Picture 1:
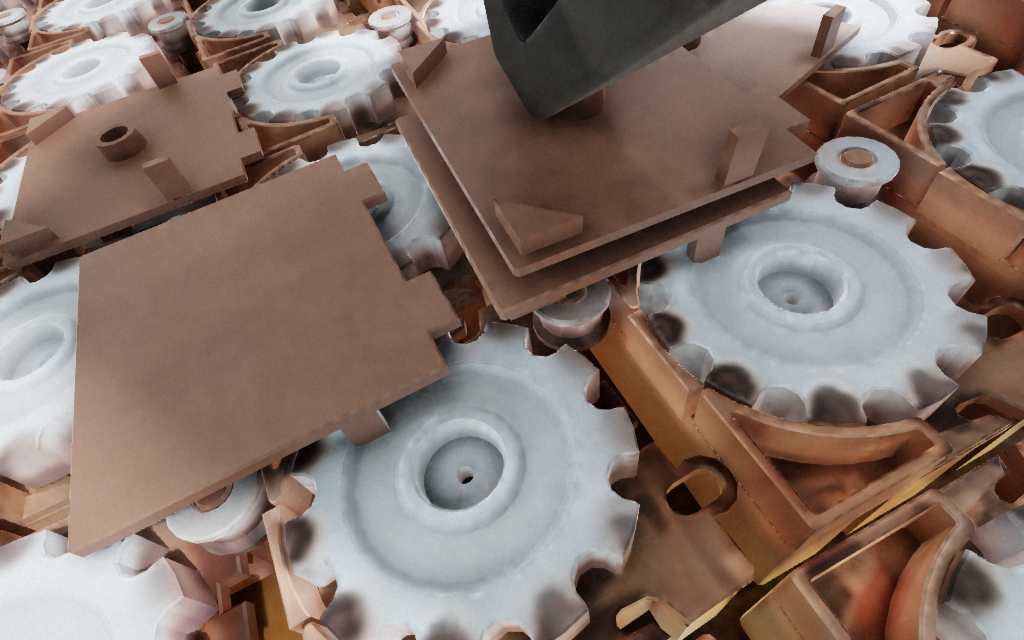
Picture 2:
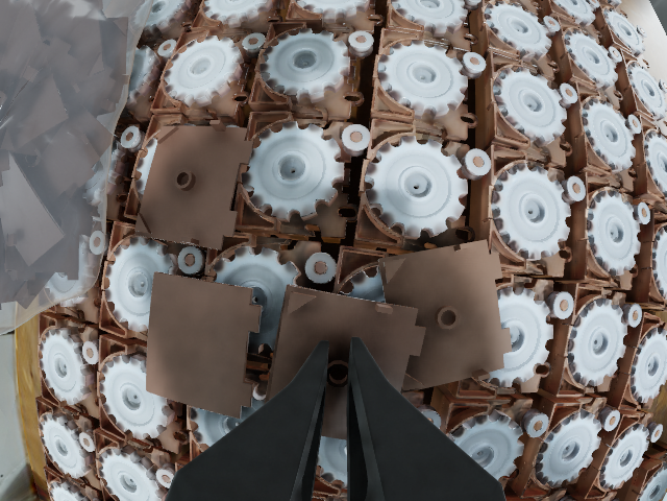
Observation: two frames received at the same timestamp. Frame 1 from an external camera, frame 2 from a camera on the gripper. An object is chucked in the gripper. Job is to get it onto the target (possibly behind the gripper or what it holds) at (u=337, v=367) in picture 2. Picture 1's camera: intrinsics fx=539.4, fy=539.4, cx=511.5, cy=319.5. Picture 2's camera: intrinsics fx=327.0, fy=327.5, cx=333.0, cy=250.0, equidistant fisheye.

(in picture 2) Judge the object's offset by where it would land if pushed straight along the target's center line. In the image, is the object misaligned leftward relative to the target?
No

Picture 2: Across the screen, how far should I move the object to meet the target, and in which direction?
2.9 mm to the left

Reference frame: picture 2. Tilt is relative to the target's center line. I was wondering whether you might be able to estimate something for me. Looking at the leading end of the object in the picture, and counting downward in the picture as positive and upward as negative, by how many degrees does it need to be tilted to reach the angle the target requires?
+4°

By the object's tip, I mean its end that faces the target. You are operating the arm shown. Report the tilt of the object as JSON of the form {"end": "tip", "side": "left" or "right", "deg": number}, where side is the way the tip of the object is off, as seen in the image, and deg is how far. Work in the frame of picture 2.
{"end": "tip", "side": "left", "deg": 2}

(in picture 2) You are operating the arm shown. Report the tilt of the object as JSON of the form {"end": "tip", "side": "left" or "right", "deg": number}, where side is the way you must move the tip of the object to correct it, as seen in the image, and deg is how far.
{"end": "tip", "side": "right", "deg": 2}

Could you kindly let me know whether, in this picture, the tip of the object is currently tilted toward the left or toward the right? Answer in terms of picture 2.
The tip is tilted toward the left.
